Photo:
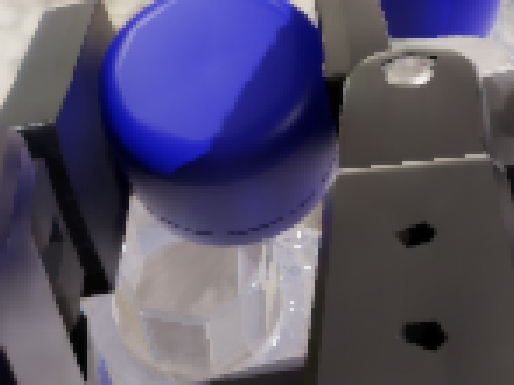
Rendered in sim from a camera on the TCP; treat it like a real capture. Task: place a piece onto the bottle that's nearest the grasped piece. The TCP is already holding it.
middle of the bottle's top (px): (191, 246)
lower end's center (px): (233, 150)
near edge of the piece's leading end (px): (244, 246)
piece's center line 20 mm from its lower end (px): (208, 65)
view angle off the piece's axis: 32°
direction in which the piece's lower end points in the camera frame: [0.11, 0.52, 0.85]
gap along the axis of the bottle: 7.1 mm
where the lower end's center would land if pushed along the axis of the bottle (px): (235, 177)
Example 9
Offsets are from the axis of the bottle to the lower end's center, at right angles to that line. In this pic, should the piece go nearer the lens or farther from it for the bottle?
Nearer
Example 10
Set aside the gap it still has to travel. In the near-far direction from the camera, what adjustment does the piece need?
Move it nearer the camera.
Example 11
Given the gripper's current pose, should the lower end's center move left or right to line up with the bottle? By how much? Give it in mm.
left, 7.0 mm
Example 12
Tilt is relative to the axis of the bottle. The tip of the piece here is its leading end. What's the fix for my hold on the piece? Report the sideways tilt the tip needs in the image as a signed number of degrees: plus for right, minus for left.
-7°
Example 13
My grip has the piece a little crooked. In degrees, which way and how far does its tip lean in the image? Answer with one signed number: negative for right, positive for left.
-7°
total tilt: 7°
